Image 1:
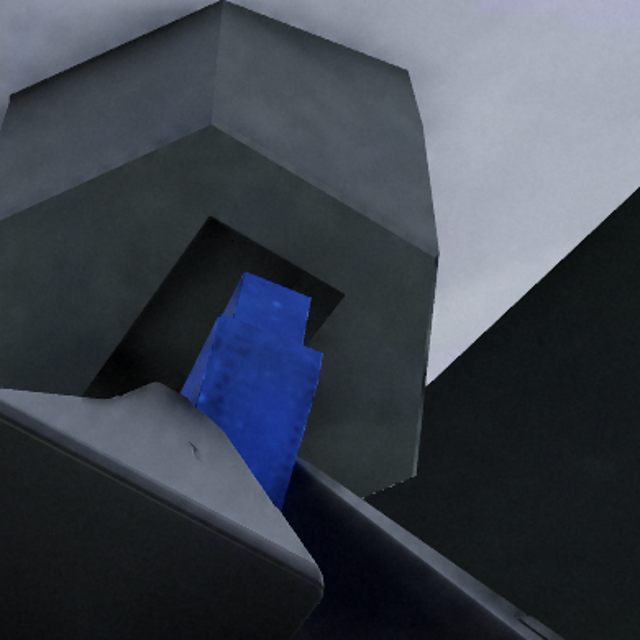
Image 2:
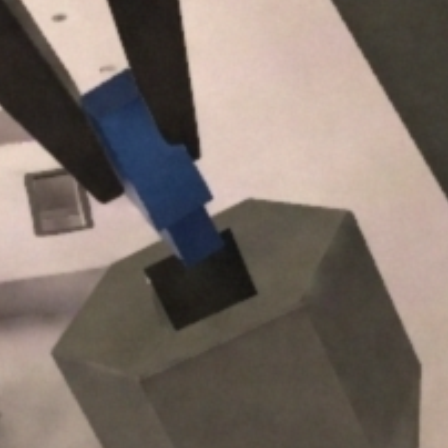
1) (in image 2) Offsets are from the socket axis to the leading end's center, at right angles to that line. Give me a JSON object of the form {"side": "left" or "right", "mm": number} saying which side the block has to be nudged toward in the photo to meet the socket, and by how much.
{"side": "left", "mm": 1}
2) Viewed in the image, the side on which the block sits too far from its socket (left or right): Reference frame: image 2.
Right
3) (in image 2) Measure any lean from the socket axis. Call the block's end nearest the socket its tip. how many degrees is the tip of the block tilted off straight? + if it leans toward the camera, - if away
-10°
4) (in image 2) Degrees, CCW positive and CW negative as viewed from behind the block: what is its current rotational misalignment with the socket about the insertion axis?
10°
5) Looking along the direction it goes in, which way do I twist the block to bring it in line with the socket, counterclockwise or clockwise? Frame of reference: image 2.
Twist it 10° clockwise.
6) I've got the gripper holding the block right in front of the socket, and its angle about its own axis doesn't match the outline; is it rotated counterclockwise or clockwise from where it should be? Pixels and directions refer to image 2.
It's rotated 10° counterclockwise from where it should be.
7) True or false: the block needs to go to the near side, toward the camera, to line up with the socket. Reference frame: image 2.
True
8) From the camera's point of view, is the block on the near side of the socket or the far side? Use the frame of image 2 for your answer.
The far side.
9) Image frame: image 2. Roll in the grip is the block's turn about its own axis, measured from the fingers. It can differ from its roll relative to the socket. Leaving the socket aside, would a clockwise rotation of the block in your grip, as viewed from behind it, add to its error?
No
